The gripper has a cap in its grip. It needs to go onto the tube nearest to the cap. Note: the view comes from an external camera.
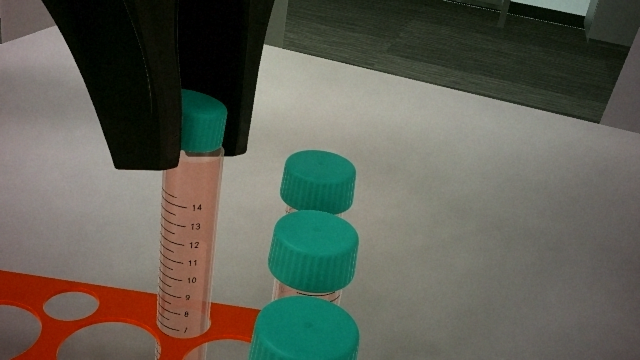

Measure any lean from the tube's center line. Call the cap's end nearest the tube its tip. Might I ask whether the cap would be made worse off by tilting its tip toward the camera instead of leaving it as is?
Yes

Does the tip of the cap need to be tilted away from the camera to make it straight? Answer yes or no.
yes

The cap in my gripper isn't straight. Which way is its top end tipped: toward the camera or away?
Away from the camera.

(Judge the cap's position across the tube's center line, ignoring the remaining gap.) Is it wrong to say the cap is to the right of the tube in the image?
Yes

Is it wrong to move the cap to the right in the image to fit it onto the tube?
No

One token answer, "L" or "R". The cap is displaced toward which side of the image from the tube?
L

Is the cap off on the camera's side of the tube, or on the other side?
the other side

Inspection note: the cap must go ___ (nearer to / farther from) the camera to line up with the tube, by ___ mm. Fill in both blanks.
Nearer to, 2.8 mm

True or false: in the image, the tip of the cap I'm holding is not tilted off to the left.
False

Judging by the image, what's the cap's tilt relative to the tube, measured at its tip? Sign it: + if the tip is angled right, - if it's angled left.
-7.3°

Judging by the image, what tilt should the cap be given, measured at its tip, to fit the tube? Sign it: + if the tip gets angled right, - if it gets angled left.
7.3°
